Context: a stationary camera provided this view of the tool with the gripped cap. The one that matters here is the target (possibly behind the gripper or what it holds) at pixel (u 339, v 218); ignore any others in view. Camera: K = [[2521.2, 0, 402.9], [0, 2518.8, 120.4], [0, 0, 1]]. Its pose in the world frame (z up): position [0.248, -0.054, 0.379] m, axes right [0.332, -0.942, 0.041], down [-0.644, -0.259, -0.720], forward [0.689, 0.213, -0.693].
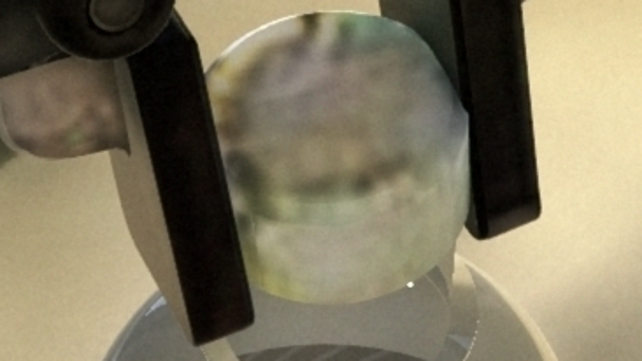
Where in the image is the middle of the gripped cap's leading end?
(335, 194)
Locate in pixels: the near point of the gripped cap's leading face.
(333, 304)
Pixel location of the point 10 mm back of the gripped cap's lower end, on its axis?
(329, 131)
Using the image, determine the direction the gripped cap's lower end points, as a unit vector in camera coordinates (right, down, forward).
[0.04, 0.64, 0.77]
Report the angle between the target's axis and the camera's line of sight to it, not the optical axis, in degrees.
44
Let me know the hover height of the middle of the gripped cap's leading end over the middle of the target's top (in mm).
3.8
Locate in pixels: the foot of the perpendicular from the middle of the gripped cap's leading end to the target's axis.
(340, 192)
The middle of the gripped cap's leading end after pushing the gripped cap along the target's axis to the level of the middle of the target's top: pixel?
(334, 220)
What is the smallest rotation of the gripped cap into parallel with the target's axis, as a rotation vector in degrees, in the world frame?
[2, 8, 0]
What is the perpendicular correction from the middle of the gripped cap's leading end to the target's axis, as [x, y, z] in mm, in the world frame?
[0.4, -0.4, 0.0]
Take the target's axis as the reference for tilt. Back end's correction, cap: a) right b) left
a
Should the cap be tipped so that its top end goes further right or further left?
right
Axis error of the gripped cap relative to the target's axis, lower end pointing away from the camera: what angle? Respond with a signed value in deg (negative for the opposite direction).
6
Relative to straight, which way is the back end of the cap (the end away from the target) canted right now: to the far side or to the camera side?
Camera side
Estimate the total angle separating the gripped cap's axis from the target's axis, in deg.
8
